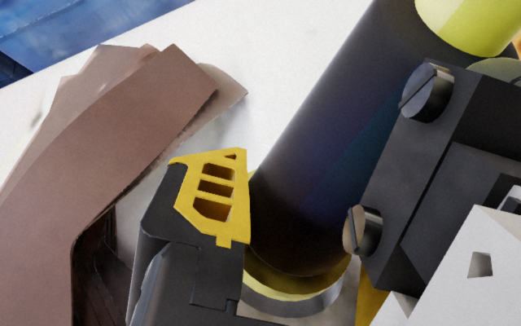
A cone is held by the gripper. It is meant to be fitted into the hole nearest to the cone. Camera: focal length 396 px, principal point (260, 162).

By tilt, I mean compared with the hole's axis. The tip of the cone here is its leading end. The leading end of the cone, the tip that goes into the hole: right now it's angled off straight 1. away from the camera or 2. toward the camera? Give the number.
1
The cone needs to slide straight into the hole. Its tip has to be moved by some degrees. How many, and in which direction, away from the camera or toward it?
15.8 degrees, toward the camera.
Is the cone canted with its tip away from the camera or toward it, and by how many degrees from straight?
Tip away from the camera, 15.8°
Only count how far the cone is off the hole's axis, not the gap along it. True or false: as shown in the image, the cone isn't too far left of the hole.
False
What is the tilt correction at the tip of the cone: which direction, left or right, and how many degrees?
Right, 10.5°
